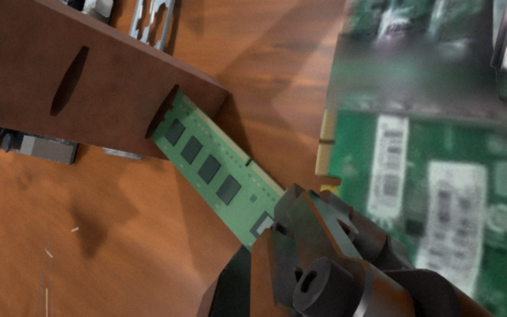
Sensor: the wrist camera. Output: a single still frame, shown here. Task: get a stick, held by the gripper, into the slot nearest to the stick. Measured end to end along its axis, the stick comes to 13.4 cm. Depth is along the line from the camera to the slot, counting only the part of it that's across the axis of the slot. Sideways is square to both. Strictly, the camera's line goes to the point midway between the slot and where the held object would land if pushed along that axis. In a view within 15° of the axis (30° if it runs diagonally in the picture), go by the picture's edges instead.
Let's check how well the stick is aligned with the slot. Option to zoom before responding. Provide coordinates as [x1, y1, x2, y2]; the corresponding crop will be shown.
[70, 10, 330, 270]
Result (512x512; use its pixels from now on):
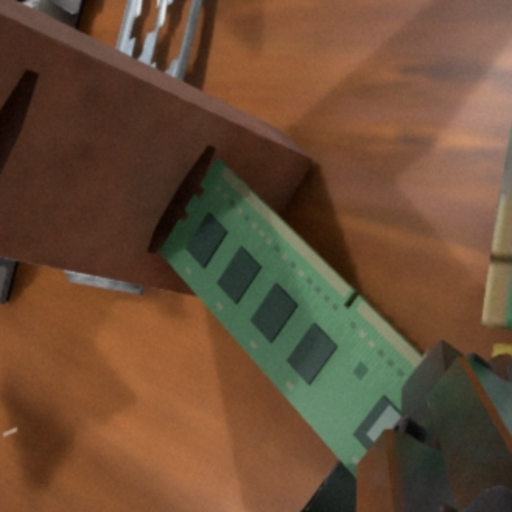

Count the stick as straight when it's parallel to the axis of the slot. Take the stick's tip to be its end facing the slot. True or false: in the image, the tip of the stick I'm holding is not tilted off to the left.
False

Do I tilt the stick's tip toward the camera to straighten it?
No.

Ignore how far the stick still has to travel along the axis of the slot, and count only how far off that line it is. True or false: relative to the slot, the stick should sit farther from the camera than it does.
False

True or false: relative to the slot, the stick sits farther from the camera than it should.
True

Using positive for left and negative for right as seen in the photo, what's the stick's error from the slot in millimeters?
-0.7 mm

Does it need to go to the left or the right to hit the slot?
left
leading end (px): (188, 205)
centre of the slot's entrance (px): (181, 201)
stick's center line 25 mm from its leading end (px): (243, 265)
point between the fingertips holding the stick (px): (396, 407)
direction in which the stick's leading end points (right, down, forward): [-0.64, -0.63, 0.44]
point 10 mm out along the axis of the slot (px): (198, 221)
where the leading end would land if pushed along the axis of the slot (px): (187, 203)
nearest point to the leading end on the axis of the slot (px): (182, 202)
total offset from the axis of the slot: 2.0 mm
